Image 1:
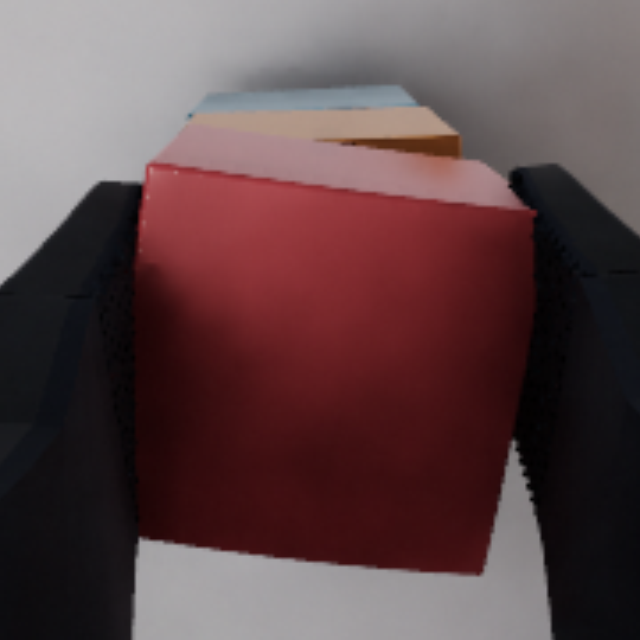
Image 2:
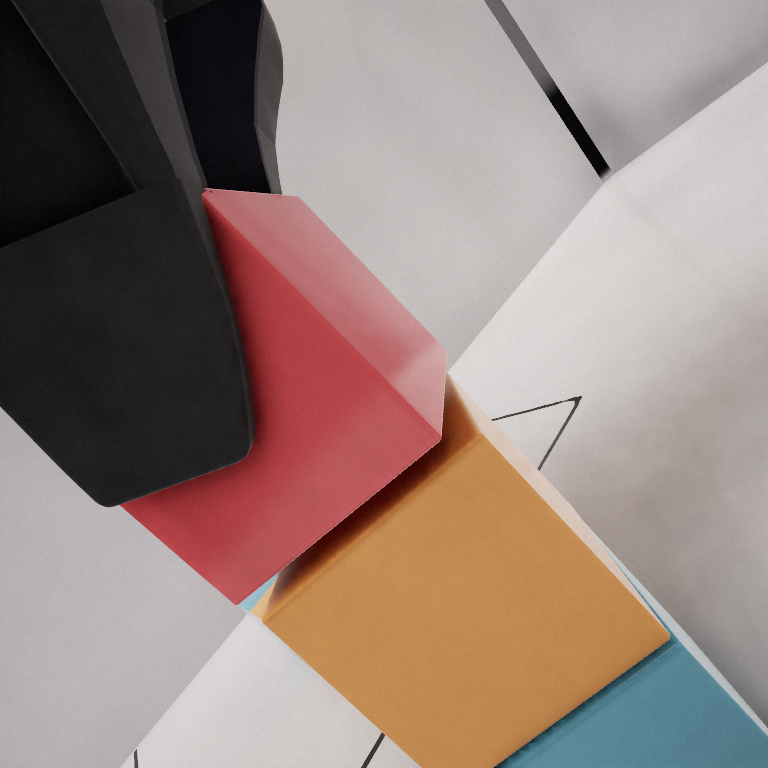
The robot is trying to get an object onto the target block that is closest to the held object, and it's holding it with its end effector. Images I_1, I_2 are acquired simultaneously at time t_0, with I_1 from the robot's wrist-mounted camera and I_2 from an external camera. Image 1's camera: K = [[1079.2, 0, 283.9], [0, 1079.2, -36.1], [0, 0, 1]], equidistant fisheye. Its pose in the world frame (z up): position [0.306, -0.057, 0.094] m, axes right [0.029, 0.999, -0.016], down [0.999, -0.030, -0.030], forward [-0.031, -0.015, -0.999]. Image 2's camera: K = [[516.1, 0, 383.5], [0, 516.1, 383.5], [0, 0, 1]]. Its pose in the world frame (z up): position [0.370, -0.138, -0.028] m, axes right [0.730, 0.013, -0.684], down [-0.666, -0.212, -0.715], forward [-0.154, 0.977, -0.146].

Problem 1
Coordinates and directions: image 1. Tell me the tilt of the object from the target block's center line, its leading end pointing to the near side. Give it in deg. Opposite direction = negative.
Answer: -1

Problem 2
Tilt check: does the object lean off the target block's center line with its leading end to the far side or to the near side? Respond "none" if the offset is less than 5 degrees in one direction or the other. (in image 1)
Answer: none

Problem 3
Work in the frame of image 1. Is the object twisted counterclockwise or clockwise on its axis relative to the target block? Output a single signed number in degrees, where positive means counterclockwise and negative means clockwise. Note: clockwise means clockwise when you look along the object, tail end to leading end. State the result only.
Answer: -10

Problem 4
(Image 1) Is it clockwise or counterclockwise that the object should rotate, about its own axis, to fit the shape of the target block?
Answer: counterclockwise

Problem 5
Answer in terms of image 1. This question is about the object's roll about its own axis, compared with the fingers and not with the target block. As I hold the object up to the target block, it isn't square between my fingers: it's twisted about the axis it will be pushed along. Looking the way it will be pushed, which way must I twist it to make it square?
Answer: Counterclockwise

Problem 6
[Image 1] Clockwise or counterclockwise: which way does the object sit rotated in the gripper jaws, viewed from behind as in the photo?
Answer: Clockwise
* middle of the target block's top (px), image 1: (317, 283)
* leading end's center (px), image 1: (316, 288)
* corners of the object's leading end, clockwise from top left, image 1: (187, 121), (485, 161), (437, 440), (151, 404)
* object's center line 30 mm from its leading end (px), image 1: (320, 357)
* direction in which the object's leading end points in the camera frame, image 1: [0.01, 0.05, 1.00]
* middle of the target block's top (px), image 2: (369, 473)
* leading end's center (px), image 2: (357, 462)
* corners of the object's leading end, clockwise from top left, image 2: (310, 474), (449, 352), (443, 440), (235, 609)
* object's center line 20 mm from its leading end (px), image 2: (270, 377)
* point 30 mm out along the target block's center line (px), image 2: (240, 343)
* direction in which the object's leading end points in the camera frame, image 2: [0.70, 0.70, 0.14]
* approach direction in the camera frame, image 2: [0.68, 0.72, 0.15]
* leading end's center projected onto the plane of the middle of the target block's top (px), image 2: (369, 474)
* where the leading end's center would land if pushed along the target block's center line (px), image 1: (315, 283)
